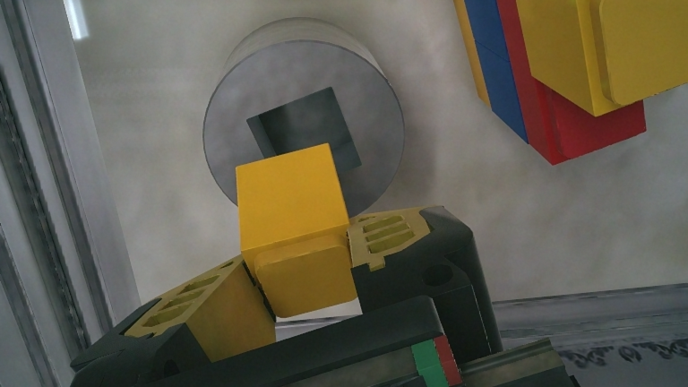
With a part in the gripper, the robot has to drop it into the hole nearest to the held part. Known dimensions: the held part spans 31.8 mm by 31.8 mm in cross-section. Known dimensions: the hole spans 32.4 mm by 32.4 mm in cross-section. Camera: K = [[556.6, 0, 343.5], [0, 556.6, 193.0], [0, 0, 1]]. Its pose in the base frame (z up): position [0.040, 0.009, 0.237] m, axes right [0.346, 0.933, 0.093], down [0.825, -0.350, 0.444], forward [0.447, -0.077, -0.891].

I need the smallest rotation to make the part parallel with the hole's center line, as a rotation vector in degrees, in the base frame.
[0, -16, 0]

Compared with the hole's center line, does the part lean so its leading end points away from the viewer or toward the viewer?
Toward

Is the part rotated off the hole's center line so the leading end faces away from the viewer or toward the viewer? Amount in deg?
Toward, 15°

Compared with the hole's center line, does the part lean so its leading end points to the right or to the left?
Left

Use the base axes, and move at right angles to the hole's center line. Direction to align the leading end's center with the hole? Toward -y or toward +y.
+y

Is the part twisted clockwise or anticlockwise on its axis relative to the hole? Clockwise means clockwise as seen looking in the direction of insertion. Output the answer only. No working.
Clockwise

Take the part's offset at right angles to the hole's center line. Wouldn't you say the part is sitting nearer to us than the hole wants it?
No

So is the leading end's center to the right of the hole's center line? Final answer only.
No

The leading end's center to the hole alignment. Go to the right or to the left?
Right

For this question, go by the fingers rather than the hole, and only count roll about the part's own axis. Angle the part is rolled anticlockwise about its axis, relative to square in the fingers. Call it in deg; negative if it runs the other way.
-7

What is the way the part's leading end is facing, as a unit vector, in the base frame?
[-0.27, 0.01, -0.96]
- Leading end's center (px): [293, 188]
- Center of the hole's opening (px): [305, 142]
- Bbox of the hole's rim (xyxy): [245, 85, 362, 195]
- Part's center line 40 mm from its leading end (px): [308, 276]
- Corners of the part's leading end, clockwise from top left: [235, 166], [328, 142], [345, 209], [262, 230]
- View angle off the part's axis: 41°
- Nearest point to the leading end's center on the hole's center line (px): [307, 156]
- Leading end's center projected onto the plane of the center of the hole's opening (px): [293, 173]
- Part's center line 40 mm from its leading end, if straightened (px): [295, 250]
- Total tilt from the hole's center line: 16°
